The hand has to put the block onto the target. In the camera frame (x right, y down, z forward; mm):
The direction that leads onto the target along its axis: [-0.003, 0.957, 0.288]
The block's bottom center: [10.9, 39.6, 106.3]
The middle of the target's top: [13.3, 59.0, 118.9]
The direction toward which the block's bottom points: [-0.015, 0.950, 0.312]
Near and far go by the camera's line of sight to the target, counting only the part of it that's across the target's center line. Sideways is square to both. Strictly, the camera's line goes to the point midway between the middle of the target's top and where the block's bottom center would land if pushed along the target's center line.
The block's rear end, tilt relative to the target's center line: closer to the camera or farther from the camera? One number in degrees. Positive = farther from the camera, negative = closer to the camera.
-1

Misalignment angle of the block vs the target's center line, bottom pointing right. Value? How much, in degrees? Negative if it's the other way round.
-1

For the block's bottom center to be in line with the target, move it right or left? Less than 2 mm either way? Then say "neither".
neither

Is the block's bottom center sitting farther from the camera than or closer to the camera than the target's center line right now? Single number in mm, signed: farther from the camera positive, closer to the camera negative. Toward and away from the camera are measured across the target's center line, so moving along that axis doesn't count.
-7
